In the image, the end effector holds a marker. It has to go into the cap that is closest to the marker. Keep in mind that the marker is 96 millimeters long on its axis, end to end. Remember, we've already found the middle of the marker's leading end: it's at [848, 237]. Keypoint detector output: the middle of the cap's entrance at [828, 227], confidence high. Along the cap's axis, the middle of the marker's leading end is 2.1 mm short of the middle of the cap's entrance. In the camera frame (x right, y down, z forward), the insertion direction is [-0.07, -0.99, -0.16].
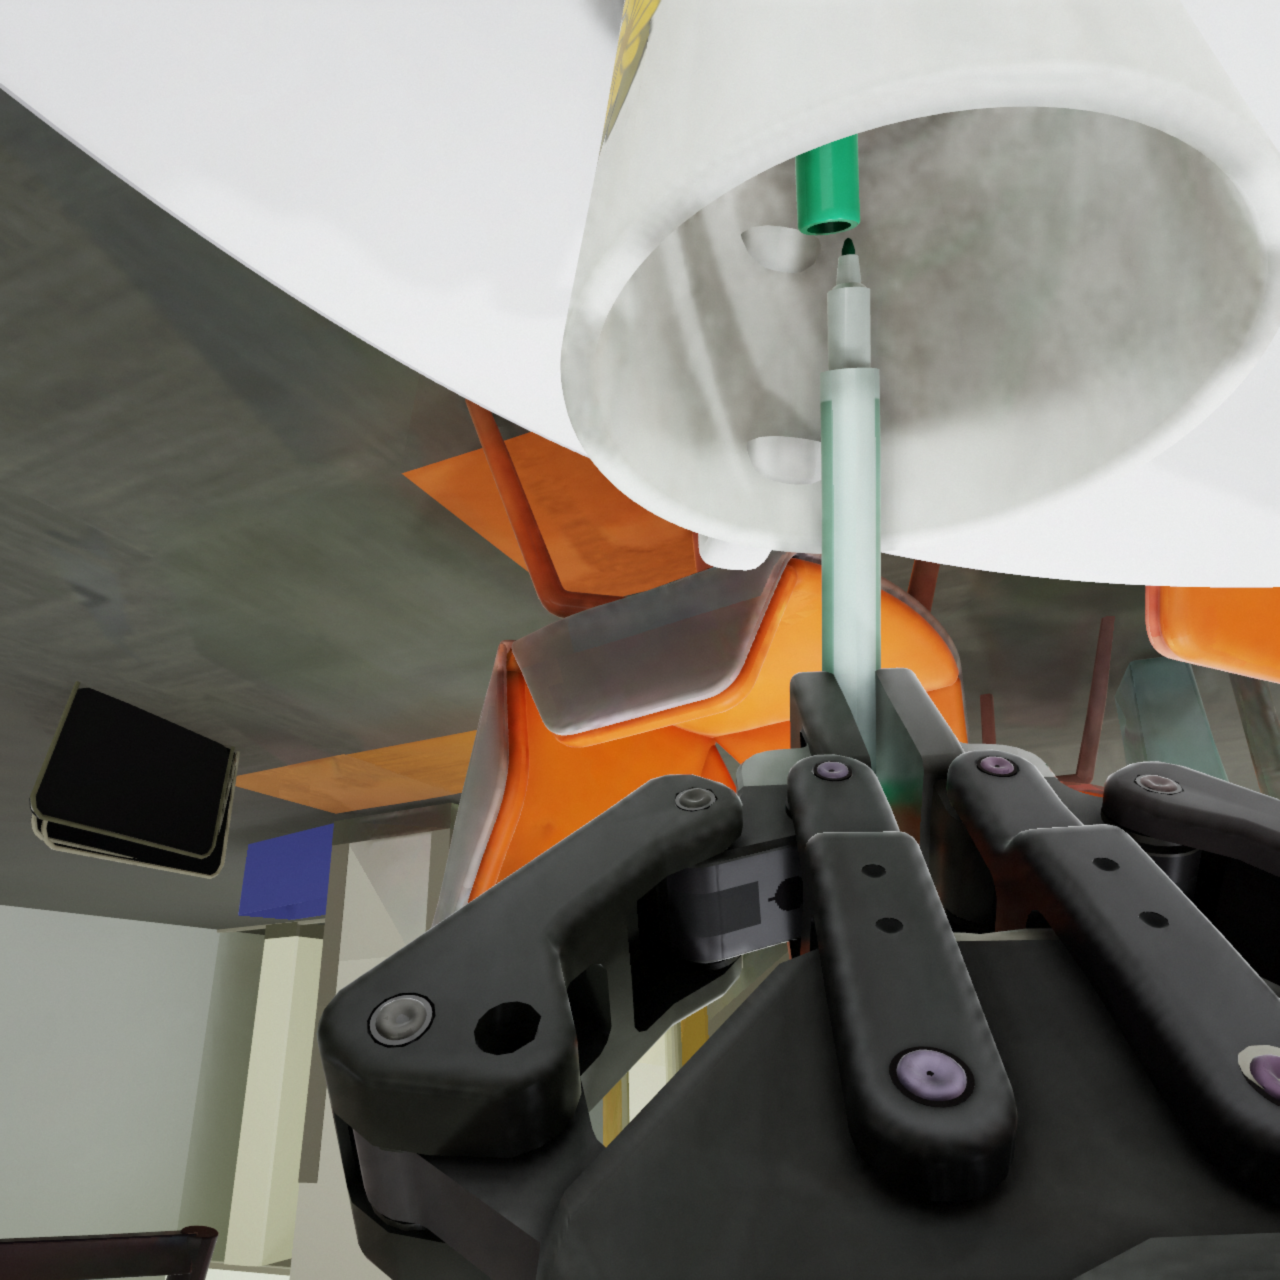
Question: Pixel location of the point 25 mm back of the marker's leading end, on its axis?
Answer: [849, 393]
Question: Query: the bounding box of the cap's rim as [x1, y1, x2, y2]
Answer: [807, 221, 851, 233]
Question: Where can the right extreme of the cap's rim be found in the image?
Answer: [851, 224]
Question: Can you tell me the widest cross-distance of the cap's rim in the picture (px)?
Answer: 45
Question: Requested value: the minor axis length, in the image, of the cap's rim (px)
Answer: 11
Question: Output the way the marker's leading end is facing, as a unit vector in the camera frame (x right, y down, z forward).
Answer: [-0.04, -0.99, -0.15]
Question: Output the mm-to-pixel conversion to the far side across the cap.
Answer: 1.5
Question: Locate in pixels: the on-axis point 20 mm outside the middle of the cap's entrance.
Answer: [833, 351]
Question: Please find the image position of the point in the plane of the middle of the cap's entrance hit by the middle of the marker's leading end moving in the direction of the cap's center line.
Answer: [847, 224]
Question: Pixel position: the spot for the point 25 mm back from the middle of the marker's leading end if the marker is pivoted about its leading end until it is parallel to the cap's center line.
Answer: [853, 392]
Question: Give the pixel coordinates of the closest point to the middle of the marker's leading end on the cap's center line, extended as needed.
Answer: [829, 240]
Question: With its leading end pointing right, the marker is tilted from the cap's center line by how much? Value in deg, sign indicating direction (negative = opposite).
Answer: 1
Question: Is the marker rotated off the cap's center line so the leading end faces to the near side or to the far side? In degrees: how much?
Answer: 1° to the far side
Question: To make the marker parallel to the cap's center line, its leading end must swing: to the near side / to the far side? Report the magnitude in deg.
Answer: 1° to the near side
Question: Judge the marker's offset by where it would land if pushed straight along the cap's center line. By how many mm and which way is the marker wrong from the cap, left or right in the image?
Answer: 3.1 mm right
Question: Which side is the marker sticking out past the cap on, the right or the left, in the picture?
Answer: right
